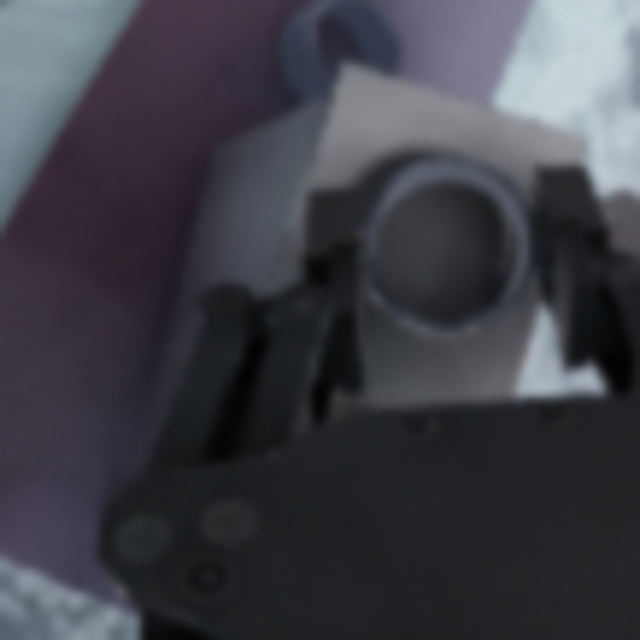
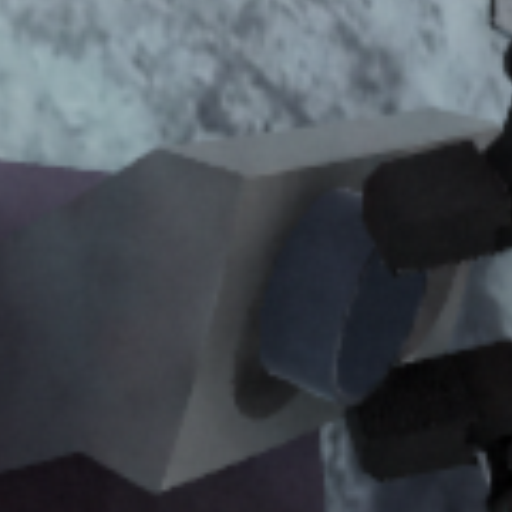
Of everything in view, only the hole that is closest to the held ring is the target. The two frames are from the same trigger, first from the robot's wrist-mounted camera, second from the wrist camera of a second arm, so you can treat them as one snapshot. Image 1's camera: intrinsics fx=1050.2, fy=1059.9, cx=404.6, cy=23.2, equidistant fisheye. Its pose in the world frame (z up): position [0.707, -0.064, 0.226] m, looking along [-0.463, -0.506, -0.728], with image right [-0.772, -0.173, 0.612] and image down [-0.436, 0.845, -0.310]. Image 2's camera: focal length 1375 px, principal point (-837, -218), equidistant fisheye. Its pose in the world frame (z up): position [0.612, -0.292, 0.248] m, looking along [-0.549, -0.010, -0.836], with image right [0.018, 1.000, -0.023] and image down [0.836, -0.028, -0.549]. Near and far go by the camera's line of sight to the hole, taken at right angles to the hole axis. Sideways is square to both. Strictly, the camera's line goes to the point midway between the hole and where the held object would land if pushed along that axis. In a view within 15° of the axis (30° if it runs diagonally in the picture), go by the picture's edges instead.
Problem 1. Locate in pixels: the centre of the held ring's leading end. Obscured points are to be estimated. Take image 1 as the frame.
(446, 252)
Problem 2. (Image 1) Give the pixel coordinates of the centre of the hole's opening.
(420, 231)
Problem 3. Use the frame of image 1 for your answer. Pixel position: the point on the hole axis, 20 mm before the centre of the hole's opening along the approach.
(423, 214)
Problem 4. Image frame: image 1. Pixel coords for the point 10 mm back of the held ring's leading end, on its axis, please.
(448, 245)
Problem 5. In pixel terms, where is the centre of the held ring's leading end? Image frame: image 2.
(312, 282)
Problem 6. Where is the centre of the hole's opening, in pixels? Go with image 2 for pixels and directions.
(294, 319)
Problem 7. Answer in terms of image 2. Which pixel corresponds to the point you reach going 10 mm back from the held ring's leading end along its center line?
(362, 302)
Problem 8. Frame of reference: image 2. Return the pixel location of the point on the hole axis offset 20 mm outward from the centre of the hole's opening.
(395, 359)
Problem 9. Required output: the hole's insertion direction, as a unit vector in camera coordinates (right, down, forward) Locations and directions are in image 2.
[-0.19, -0.04, 0.98]
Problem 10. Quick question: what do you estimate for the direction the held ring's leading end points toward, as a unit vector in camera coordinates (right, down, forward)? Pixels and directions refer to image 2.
[-0.19, -0.05, 0.98]
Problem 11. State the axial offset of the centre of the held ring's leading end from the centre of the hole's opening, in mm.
0 mm
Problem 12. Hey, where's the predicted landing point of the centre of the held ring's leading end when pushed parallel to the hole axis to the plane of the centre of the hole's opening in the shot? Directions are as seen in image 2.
(311, 282)
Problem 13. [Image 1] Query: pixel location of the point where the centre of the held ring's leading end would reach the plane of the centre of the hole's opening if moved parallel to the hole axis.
(446, 253)
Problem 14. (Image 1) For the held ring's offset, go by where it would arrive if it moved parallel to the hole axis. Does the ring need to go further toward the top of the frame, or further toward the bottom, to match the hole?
Further toward the top
